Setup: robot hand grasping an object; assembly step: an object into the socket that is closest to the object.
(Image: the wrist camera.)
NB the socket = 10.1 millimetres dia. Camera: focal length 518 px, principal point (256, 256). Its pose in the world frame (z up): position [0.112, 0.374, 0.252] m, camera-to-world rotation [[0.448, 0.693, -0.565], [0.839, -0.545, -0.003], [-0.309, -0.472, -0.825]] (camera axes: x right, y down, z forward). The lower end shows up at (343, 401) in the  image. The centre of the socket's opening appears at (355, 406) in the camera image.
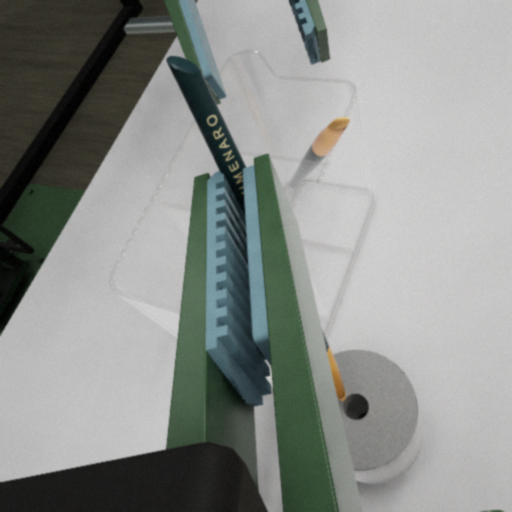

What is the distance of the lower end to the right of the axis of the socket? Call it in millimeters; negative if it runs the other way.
-4.4
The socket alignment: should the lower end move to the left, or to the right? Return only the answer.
right
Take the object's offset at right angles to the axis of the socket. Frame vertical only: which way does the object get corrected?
Toward the bottom
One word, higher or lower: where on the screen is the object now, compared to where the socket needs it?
higher
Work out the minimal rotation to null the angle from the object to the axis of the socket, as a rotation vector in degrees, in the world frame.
[4, 10, 0]
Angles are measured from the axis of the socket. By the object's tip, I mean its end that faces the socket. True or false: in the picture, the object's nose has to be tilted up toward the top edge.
True
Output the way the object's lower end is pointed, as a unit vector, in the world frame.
[0.18, -0.07, -0.98]
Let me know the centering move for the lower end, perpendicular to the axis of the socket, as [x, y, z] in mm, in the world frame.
[4.2, 2.7, 0.0]
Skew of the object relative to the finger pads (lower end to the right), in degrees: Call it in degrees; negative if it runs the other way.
-1
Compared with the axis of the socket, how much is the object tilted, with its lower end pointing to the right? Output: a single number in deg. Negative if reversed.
1
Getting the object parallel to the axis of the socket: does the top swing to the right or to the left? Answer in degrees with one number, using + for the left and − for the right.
-1
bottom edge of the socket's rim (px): (356, 419)
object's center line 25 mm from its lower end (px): (329, 371)
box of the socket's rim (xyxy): [342, 393, 368, 419]
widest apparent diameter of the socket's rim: 26 px
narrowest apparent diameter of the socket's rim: 26 px
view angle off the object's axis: 27°
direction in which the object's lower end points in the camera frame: [0.32, 0.63, 0.71]
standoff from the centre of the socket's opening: 0.3 mm
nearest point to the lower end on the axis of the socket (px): (355, 406)
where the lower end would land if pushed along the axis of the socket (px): (343, 401)
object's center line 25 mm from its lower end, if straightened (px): (331, 384)
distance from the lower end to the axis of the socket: 5.0 mm
